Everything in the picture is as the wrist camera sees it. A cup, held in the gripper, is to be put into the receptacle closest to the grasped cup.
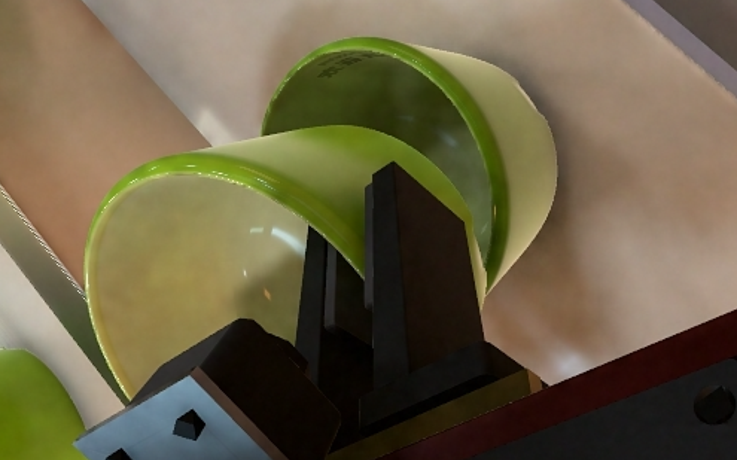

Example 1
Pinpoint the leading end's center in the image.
(363, 253)

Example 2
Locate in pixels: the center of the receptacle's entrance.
(363, 199)

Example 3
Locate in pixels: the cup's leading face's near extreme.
(472, 210)

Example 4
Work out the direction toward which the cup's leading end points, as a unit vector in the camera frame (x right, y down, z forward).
[0.42, -0.42, 0.81]

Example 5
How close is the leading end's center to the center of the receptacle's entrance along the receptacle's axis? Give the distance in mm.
13.1 mm

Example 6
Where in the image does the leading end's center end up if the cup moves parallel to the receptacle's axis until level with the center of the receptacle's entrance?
(385, 243)

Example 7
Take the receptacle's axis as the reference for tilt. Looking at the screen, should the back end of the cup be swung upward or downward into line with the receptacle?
upward

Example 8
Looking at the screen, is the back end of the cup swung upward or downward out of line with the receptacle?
downward

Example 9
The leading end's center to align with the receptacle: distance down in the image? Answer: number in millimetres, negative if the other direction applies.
-17.5

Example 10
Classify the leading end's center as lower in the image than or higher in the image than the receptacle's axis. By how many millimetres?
17.5 mm lower

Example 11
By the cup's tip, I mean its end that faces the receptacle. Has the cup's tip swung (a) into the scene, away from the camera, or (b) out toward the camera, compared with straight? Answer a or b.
a
